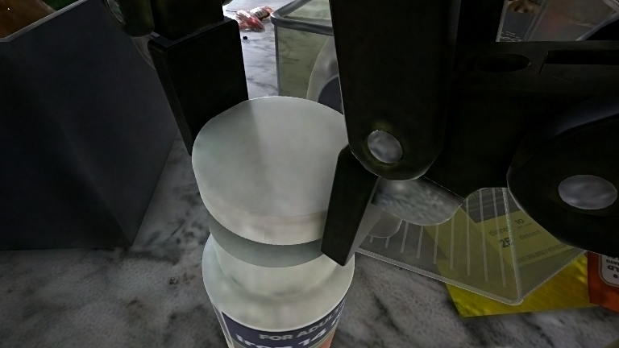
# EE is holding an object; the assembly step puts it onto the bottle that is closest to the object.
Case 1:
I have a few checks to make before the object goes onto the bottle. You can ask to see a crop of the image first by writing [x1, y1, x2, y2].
[140, 38, 450, 348]
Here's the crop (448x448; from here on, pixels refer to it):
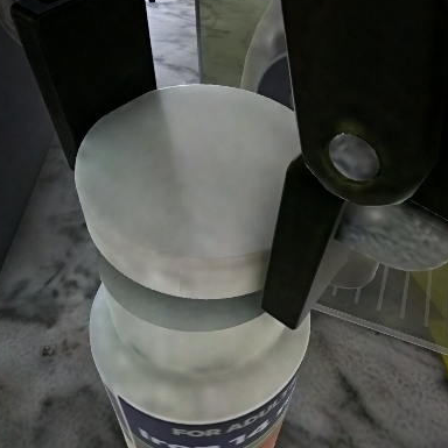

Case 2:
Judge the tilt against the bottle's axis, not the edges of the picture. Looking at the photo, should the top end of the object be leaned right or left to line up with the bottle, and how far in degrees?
Left, 2°

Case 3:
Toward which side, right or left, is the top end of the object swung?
right

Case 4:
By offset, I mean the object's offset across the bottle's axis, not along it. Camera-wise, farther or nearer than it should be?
Farther

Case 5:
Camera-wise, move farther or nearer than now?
Nearer

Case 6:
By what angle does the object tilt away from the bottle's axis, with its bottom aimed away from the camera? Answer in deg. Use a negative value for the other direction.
4

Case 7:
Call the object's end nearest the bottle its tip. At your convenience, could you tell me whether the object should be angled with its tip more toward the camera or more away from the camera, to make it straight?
Toward
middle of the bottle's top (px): [201, 239]
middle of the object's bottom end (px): [207, 195]
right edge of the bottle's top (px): [301, 238]
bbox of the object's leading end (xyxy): [85, 122, 322, 300]
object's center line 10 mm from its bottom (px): [209, 158]
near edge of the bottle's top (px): [201, 332]
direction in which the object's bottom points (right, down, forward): [-0.10, 0.67, 0.74]
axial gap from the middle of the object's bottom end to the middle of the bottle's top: 7 mm
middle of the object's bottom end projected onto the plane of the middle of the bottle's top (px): [207, 219]
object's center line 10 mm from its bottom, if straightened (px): [207, 155]
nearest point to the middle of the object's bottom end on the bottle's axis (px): [201, 215]
